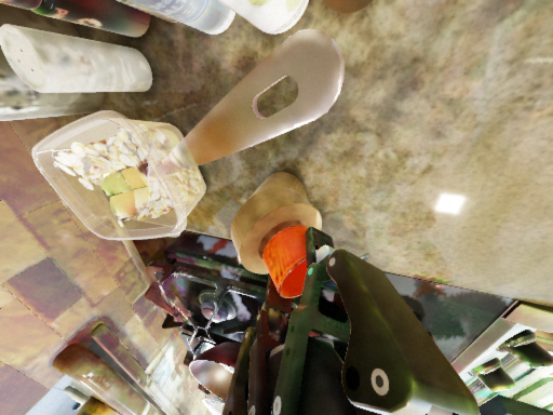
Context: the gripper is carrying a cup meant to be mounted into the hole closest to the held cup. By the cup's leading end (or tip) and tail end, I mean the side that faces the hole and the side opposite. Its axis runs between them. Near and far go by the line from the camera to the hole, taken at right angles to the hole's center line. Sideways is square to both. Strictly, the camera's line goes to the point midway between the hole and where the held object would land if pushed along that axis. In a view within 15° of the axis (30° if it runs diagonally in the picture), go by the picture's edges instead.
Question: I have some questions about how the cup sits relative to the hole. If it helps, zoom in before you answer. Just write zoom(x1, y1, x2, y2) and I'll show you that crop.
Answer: zoom(210, 170, 320, 280)
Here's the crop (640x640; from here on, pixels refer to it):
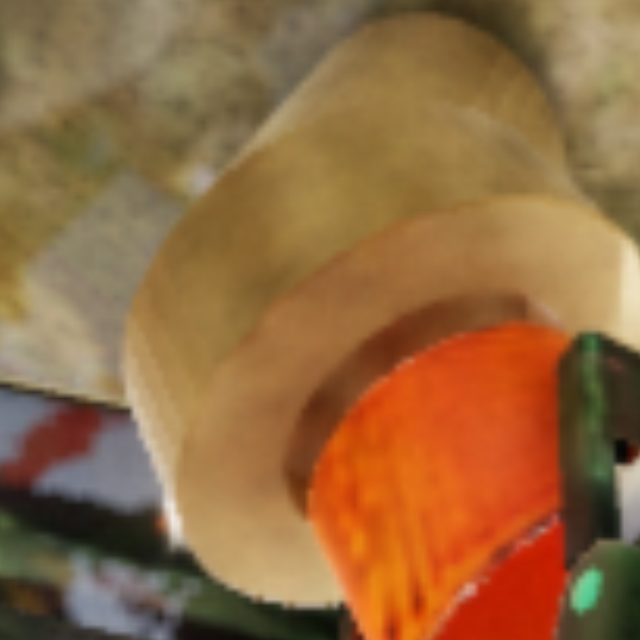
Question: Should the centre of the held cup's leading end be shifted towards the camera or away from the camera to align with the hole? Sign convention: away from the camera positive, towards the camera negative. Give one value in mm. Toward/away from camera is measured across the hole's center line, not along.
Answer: 2
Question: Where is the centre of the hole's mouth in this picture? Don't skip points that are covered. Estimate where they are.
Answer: (434, 421)
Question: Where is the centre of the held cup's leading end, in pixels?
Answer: (451, 442)
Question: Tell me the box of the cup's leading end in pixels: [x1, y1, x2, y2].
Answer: [305, 316, 584, 555]
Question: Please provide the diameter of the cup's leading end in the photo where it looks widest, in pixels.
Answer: 320 px
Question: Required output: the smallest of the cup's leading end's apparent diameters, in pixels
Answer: 180 px
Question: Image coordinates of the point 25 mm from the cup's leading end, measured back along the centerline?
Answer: (538, 565)
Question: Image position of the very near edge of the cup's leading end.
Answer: (394, 360)
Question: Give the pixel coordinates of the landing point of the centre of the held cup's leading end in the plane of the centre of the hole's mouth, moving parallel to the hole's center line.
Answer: (431, 413)
